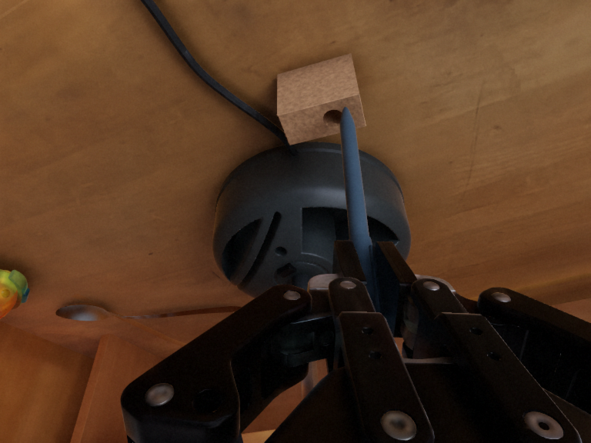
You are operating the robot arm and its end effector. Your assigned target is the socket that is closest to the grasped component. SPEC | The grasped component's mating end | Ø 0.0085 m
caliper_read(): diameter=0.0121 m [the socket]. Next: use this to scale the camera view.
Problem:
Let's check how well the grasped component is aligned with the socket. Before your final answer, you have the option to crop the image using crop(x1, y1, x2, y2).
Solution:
crop(320, 60, 420, 160)
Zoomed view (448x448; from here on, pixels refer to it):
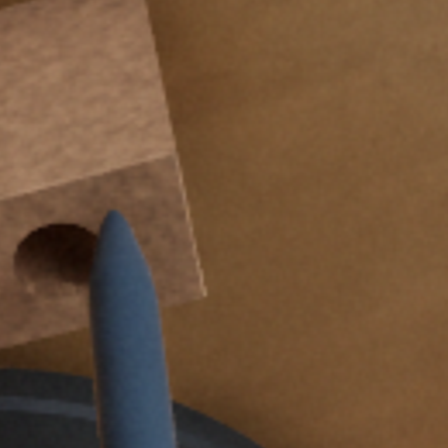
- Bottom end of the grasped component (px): (112, 215)
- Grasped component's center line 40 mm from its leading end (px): (137, 432)
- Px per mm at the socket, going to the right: 7.6
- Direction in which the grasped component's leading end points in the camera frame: [0.01, -0.79, 0.61]

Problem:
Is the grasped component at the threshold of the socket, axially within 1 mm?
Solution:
No
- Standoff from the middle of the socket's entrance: 2.9 mm
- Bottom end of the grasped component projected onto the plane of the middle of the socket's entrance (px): (110, 201)

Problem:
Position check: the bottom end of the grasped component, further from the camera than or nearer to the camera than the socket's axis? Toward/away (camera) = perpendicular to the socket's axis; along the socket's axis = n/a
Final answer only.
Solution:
Nearer

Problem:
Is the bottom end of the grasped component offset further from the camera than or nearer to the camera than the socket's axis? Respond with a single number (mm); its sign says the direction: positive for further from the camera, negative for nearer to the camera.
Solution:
-7.8

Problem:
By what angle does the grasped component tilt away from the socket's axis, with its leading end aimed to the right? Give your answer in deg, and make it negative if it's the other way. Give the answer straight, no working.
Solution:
1.8

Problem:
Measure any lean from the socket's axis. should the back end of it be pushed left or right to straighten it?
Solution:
right
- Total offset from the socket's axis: 11.0 mm
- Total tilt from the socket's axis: 2.0°
